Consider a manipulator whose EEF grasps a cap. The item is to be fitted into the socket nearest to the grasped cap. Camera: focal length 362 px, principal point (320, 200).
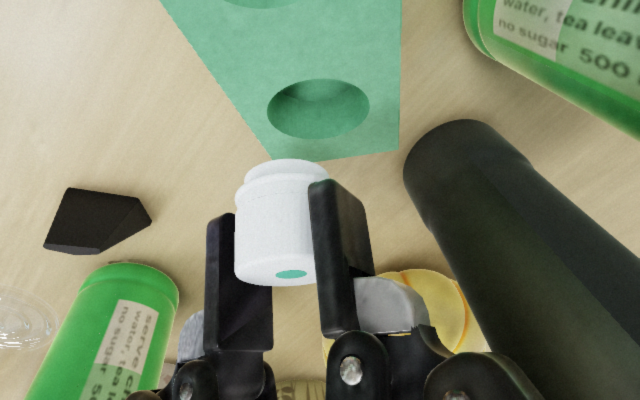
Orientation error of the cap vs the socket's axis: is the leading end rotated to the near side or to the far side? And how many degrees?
Far side, 5°
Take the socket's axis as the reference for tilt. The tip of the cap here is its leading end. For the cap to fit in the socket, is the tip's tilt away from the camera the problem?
Yes
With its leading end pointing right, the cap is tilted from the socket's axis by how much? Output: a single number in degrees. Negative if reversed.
-1
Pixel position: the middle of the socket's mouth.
(318, 112)
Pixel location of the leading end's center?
(287, 181)
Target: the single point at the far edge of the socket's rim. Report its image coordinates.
(318, 139)
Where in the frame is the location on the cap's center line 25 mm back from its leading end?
(290, 261)
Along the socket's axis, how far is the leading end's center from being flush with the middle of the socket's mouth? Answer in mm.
24 mm
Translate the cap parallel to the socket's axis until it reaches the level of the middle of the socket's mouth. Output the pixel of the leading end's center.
(284, 113)
